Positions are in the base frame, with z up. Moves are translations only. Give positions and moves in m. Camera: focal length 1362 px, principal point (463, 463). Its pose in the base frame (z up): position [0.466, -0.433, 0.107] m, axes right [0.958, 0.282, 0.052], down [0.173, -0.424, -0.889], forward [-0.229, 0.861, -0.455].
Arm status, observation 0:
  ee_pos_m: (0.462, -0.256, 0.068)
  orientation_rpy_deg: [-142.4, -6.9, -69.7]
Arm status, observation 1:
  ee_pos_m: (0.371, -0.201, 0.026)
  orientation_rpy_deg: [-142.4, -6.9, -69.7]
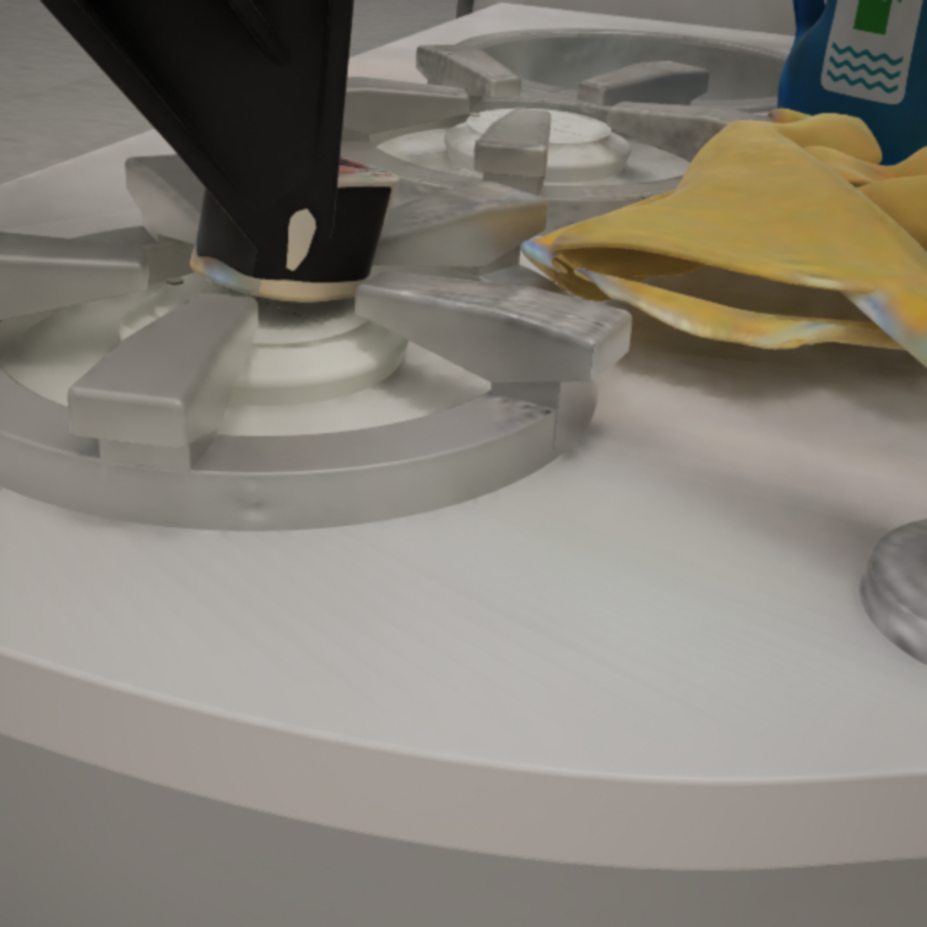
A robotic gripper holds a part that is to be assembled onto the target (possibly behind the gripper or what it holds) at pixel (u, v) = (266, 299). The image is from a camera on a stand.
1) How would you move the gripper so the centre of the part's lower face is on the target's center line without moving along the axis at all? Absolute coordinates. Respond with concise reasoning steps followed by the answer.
Now at (0.371, -0.201, 0.026)
Move by (-0.002, 0.000, 0.000)
x: 0.371 - 0.002 = 0.369
y: -0.201 + 0.000 = -0.201
z: 0.026 + 0.000 = 0.026
So: (0.369, -0.201, 0.026)
